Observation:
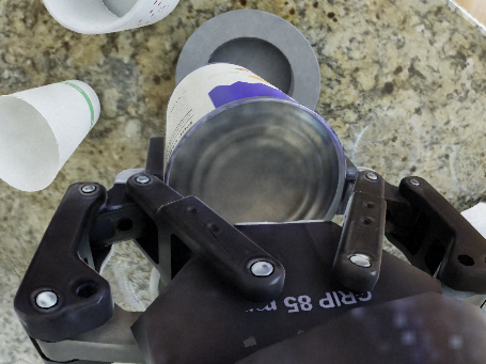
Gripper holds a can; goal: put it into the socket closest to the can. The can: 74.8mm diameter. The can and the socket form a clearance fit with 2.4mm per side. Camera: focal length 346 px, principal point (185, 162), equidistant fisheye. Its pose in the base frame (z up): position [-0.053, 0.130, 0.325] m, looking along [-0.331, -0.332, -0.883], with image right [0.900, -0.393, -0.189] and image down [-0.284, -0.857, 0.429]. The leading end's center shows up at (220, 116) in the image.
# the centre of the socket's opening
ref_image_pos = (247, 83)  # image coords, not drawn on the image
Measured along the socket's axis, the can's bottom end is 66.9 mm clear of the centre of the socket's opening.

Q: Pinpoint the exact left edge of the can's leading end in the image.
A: (165, 116)
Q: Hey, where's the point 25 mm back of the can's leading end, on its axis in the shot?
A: (226, 127)
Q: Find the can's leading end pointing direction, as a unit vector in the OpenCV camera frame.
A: [-0.04, -0.39, 0.92]
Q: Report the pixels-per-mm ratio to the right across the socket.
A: 1.2
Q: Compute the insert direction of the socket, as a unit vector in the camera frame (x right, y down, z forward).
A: [0.19, -0.43, 0.88]
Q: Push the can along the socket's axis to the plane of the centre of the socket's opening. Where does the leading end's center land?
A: (228, 92)
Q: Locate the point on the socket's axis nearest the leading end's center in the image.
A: (245, 104)
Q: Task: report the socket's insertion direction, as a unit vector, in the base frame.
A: [0.00, 0.00, -1.00]
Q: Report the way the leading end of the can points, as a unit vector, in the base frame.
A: [-0.23, 0.04, -0.97]
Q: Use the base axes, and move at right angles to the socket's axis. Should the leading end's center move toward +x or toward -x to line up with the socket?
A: +x
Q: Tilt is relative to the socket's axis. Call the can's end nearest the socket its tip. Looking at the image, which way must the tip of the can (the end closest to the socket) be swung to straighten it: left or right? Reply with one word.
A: right
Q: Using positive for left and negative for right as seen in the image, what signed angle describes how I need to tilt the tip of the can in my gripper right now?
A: -13°
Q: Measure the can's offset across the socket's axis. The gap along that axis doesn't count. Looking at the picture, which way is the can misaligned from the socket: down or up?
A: Down
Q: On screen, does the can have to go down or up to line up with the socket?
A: Up
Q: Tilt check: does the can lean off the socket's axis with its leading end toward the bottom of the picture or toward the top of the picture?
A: down
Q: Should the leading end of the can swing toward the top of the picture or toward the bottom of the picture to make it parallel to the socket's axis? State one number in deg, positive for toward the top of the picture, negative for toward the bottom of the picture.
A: 3
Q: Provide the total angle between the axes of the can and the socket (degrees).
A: 14
